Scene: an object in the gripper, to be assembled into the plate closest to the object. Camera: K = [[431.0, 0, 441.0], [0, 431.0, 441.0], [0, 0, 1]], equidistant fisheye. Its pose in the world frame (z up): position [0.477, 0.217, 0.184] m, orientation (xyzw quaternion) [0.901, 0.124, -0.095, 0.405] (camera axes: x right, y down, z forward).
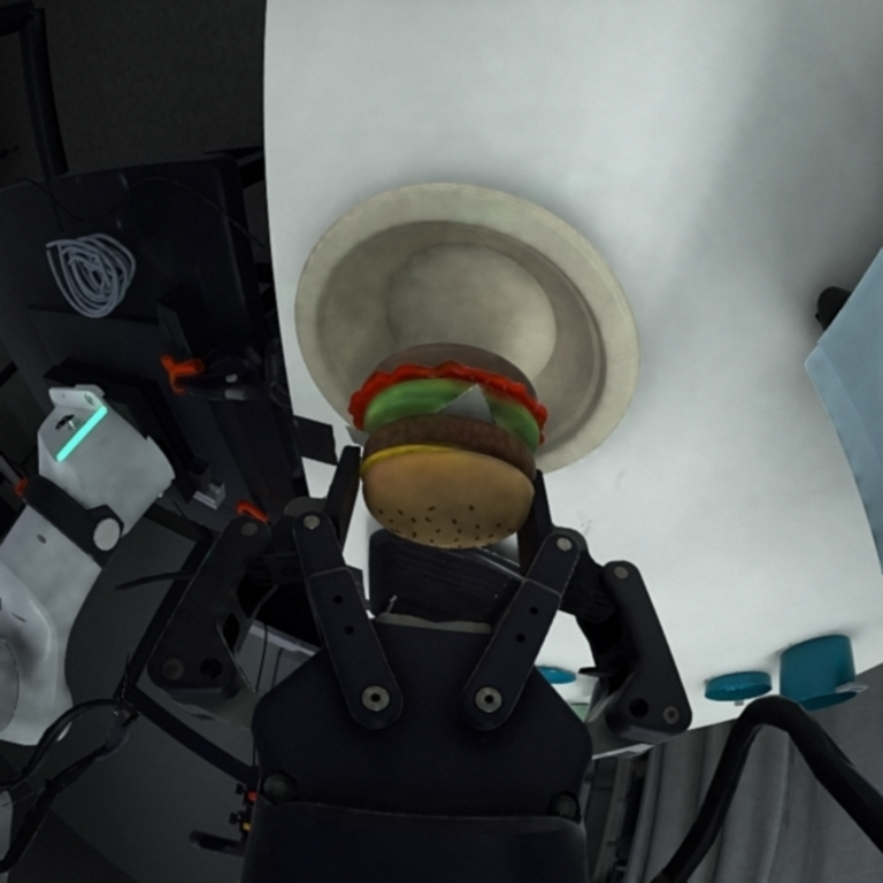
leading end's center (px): [450, 396]
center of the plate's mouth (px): [455, 365]
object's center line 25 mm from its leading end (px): [445, 446]
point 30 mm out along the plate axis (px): [436, 410]
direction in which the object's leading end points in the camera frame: [0.10, -0.86, 0.50]
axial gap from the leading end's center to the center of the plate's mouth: 11 mm
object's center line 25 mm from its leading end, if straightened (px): [434, 437]
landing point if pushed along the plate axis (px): [457, 380]
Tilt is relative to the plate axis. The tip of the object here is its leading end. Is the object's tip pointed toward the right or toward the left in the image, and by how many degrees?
Toward the left, 13°
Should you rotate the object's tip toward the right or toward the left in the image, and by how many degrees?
Toward the right, 13°
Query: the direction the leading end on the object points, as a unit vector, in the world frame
[-0.20, 0.19, -0.96]
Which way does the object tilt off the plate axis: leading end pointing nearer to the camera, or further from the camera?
nearer
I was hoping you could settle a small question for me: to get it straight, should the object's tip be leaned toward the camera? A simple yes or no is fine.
No
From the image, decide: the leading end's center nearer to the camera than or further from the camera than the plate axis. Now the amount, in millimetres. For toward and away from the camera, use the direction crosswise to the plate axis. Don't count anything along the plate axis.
8 mm further
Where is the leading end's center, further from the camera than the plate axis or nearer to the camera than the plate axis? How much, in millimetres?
8 mm further
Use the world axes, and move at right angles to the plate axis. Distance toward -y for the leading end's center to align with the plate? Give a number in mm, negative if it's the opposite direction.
-8
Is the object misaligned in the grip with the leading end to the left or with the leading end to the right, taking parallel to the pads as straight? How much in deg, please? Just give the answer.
1° right
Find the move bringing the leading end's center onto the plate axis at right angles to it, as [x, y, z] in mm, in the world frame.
[-2.1, 8.2, 0.0]
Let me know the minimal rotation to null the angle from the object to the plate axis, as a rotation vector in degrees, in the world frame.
[-11, -11, 0]
